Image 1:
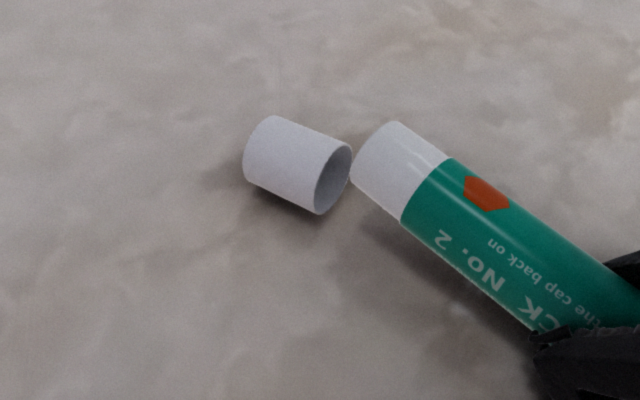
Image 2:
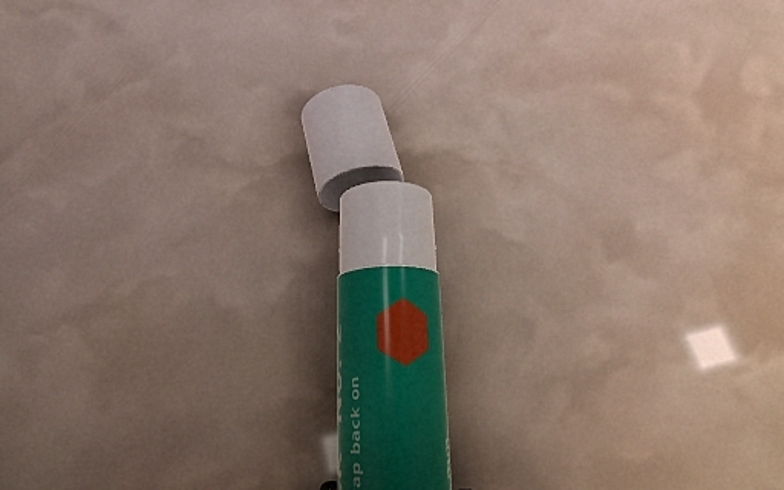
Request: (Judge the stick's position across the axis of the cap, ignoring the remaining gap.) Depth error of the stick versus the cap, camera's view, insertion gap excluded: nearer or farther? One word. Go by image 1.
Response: nearer
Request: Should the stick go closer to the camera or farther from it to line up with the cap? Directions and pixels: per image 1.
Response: Farther
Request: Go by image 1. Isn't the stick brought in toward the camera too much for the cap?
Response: Yes
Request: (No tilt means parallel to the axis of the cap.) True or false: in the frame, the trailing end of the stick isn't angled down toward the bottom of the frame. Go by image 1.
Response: False
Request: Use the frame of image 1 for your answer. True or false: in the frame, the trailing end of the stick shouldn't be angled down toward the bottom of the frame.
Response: True
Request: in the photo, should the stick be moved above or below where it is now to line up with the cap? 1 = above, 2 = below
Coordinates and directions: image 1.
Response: 2
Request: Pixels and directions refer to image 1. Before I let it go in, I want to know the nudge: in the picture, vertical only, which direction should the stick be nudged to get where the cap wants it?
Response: Down
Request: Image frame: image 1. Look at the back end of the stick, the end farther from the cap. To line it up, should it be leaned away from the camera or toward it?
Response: Away
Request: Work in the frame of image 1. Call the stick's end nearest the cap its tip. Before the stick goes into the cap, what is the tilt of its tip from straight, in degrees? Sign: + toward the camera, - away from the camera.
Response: -2°
